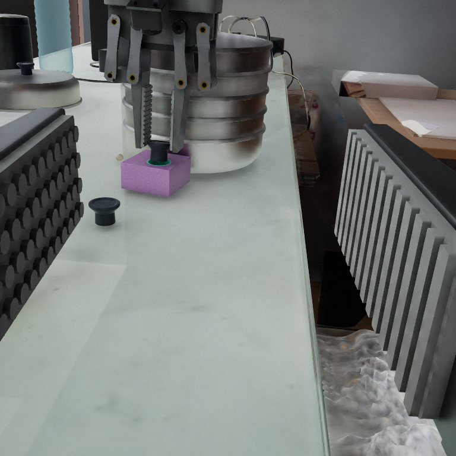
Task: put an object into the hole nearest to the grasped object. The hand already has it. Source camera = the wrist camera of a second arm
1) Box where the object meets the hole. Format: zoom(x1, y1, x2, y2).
zoom(110, 100, 210, 200)
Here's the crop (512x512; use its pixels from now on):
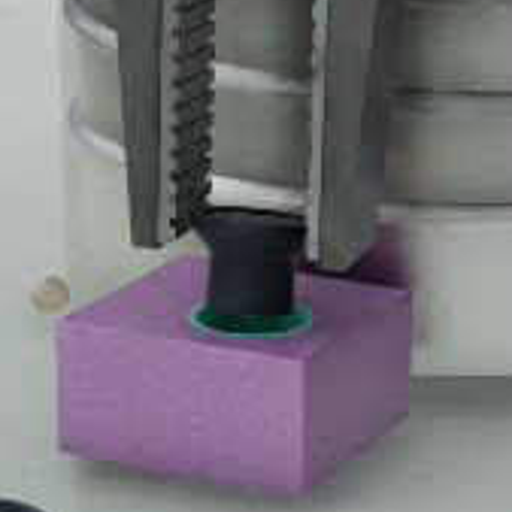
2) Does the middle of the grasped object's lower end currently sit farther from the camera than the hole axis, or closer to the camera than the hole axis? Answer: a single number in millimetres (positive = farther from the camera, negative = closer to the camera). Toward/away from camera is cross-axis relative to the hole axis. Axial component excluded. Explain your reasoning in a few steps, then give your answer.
Leading end at [249, 309], hole at [251, 317]
Gap along the axis ≈ 2.0 mm
Pushed straight in, it lands at [249, 319]
Its miss has a component of 2.6 px closer to the camera
Scale that way ≈ 1.68 px/mm
Offset = 2.6 / 1.68 = 1.5 mm
=> -1.5
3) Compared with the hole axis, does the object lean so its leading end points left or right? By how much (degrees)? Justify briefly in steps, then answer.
Leading end at [249, 309]
10 mm back along its center line: [252, 254]
If it were straight, that would be at [249, 255]
The difference has a component of 3.7 px right
At about 5.59 px/mm, that's 3.7 / 5.59 = 0.7 mm
Its tail end leans asin(0.7 / 10) = 4° that way, so its leading end points left
=> 4° left
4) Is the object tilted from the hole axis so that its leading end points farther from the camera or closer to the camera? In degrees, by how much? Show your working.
If it were straight, the object would be seen about 72° from end-on
It's seen about 81° from end-on
Its tail end leans 81 - 72 = 9° farther from the camera, so its leading end points closer to the camera
=> 9° closer
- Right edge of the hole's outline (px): [308, 318]
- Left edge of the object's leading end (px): [203, 305]
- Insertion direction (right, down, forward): [-0.05, 0.91, 0.41]
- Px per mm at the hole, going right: 5.5
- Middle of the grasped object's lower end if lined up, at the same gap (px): [251, 306]
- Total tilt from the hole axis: 9°
